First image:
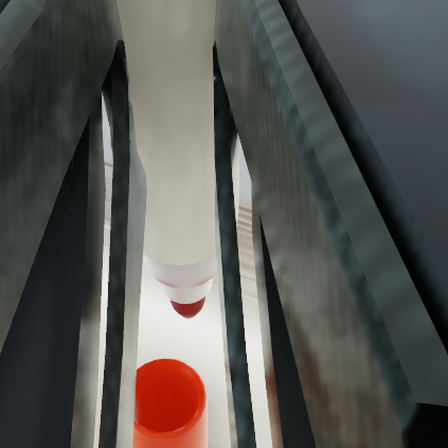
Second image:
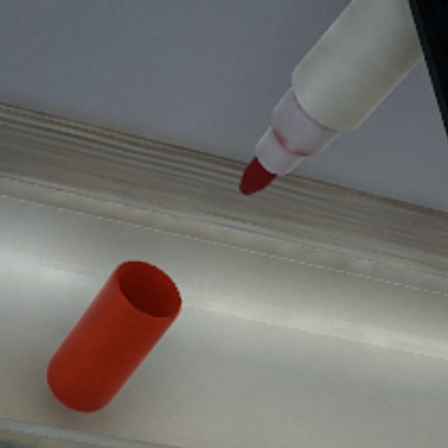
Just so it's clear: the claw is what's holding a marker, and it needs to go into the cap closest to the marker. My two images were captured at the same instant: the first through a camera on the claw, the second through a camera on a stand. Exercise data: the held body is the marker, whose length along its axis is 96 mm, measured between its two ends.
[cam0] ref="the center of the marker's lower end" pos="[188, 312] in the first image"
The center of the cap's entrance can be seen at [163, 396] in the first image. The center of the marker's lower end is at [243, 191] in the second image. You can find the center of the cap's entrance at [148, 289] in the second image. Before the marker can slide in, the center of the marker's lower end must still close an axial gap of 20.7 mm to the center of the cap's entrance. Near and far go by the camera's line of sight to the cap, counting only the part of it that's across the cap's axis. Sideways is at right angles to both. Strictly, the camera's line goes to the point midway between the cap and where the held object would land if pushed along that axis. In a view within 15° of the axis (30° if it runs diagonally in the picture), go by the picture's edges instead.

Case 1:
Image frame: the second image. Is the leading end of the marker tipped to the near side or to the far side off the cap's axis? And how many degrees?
1.9 degrees to the far side

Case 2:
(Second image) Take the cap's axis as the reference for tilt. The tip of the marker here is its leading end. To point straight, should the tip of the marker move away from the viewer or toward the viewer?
toward

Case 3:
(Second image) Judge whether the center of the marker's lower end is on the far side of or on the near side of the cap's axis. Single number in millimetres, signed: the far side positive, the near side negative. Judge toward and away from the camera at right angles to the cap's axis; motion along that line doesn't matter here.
3

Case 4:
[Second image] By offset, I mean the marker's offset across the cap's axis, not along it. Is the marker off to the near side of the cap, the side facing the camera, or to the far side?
far

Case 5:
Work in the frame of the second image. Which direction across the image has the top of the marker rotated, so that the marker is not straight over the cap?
Right

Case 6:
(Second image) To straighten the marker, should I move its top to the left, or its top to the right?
Top to the left

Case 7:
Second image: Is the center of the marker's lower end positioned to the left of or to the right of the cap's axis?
right
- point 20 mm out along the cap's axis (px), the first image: [155, 315]
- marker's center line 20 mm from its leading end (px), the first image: [181, 216]
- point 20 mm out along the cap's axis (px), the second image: [219, 197]
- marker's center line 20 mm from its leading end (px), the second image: [325, 99]
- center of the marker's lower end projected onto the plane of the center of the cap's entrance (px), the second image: [169, 286]
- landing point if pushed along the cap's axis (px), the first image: [194, 396]

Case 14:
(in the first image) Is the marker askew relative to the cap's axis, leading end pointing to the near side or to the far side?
far side

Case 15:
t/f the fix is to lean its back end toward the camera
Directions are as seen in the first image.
false
